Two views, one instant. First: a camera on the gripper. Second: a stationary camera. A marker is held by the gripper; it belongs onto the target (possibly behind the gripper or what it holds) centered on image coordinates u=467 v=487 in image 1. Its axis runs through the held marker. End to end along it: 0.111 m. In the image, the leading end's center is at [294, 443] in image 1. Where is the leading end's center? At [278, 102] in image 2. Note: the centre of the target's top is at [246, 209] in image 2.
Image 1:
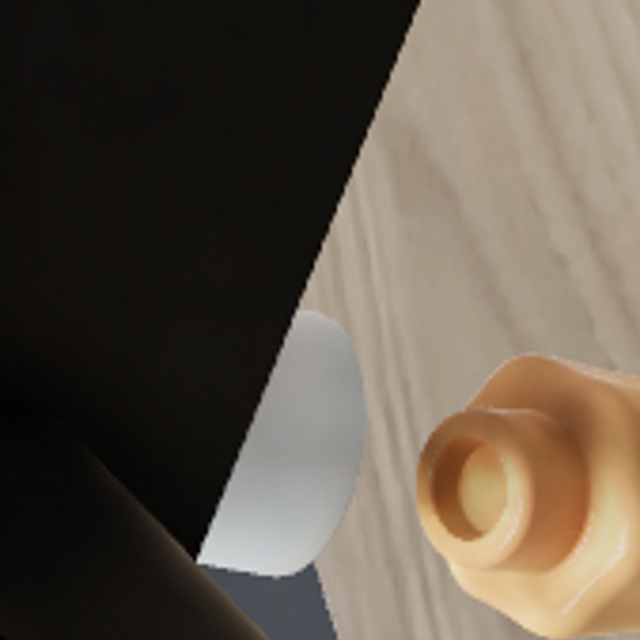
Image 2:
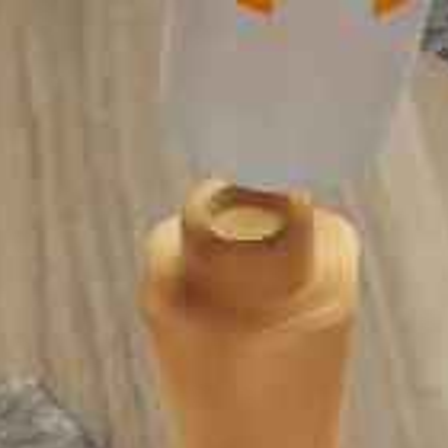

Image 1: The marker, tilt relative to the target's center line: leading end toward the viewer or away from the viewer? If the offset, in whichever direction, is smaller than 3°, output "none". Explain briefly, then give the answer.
Leading end at [294, 443]
10 mm back along its center line: [160, 415]
If it were straight, that would be at [172, 432]
The difference has a component of 16.3 px away from the viewer
At about 9.41 px/mm, that's 16.3 / 9.41 = 1.7 mm
Its back end leans asin(1.7 / 10) = 10° that way, so its leading end points toward the viewer
Answer: Toward
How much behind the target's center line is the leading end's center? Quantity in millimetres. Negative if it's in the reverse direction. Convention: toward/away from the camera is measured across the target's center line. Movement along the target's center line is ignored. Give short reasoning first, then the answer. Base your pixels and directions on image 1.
Image 1: leading end at [294, 443], target at [467, 487]
Image 2: leading end at [278, 102], target at [246, 209]
Let g be the gap along the axis, d the offset away from image 1's camera, and s the offset downward in image 1
s ≈ -1.9 mm
In image 1 it looks 11.1 mm out along the axis: 0.7 g + 0.71 d + 0.01 s = 11.1
In image 2 it looks 2.6 mm across the axis (right is positive): 0.96 d + 0.29 s = 2.6
Solving: g = 12.6 mm, d = 3.3 mm
Answer: 3.3
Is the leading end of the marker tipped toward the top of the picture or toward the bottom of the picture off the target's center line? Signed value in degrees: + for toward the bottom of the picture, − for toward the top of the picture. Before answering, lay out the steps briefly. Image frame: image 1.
Leading end at [294, 443]
10 mm back along its center line: [160, 415]
If it were straight, that would be at [172, 432]
The difference has a component of 16.0 px toward the top of the picture
At about 15.71 px/mm, that's 16.0 / 15.71 = 1.0 mm
Its back end leans asin(1.0 / 10) = 6° that way, so its leading end points toward the bottom of the picture
Answer: 6
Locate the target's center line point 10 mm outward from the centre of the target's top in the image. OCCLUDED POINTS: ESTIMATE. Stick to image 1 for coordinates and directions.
[355, 478]
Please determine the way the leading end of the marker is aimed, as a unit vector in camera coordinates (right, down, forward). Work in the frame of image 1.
[0.93, 0.23, 0.30]
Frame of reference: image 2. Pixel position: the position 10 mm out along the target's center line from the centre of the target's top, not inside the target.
[243, 108]
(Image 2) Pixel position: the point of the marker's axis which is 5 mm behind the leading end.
[287, 52]
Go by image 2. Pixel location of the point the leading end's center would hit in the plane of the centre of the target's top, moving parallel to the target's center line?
[279, 231]
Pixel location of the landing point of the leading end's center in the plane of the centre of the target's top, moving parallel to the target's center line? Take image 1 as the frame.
[433, 455]
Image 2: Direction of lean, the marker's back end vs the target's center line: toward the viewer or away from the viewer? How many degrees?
Toward, 8°
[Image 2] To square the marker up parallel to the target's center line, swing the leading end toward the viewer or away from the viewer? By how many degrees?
Toward, 8°
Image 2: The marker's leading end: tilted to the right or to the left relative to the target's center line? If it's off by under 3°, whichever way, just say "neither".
Left
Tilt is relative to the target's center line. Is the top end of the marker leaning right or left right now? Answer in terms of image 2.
Right
